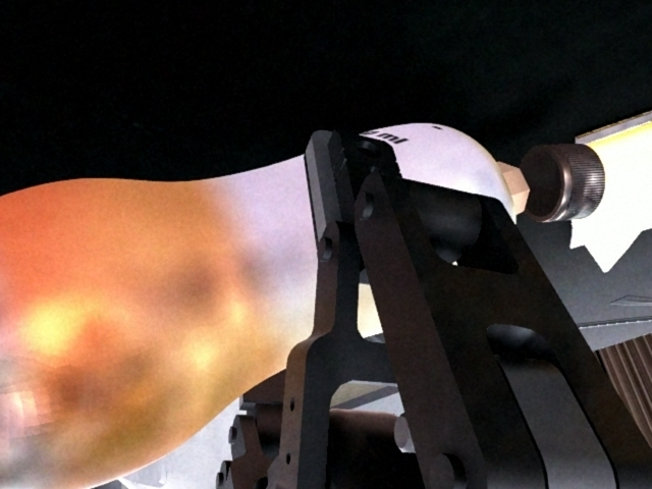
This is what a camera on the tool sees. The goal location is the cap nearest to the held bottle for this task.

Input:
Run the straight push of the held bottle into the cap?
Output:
No. Swing the held bottle's rear end 8.2° up in the image and 26.4° away from the camera, pivoting on its leading end. Move the held bottle 2.1 mm up in the image and 16.7 mm towards the camera. Then guide it straight in.
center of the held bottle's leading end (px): (502, 190)
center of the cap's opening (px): (539, 183)
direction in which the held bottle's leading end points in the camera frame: [0.75, -0.23, 0.62]
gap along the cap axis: 6.4 mm
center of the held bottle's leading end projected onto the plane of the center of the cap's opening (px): (515, 190)
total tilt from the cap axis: 27.5°
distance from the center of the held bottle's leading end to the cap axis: 16.9 mm
